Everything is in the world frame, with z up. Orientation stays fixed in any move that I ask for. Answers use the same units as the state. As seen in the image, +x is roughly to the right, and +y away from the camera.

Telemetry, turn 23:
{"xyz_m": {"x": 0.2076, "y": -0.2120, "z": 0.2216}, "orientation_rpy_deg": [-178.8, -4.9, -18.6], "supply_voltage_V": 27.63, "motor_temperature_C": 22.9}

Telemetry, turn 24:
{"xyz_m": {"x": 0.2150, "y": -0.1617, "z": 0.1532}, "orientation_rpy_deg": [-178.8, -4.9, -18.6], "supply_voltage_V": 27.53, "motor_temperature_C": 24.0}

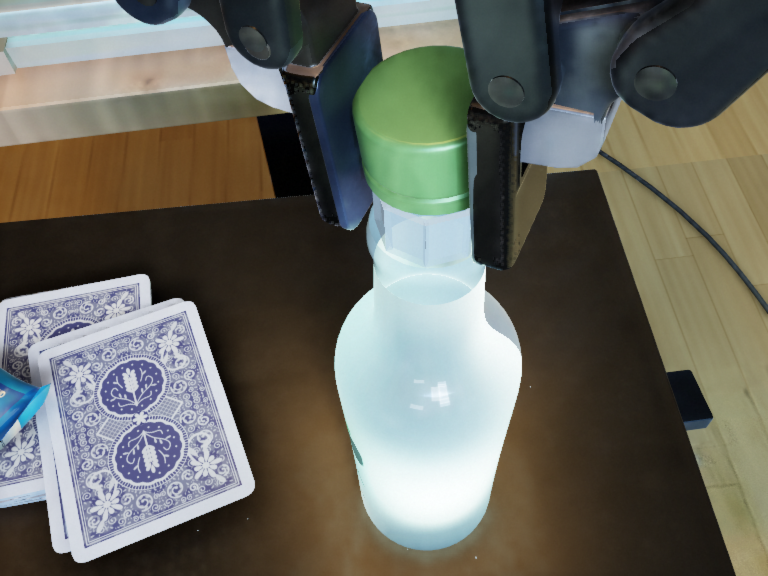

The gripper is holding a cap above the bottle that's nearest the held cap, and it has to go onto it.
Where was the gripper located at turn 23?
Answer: {"x": 0.2076, "y": -0.2120, "z": 0.2216}
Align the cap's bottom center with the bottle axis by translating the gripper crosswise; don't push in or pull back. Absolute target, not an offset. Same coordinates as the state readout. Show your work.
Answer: Now at {"x": 0.2150, "y": -0.1617, "z": 0.1532}
Move by {"x": -0.0007, "y": -0.0032, "z": 0.0000}
x: 0.2150 - 0.0007 = 0.2143
y: -0.1617 - 0.0032 = -0.1649
z: 0.1532 + 0.0000 = 0.1532
Answer: {"x": 0.2143, "y": -0.1649, "z": 0.1532}
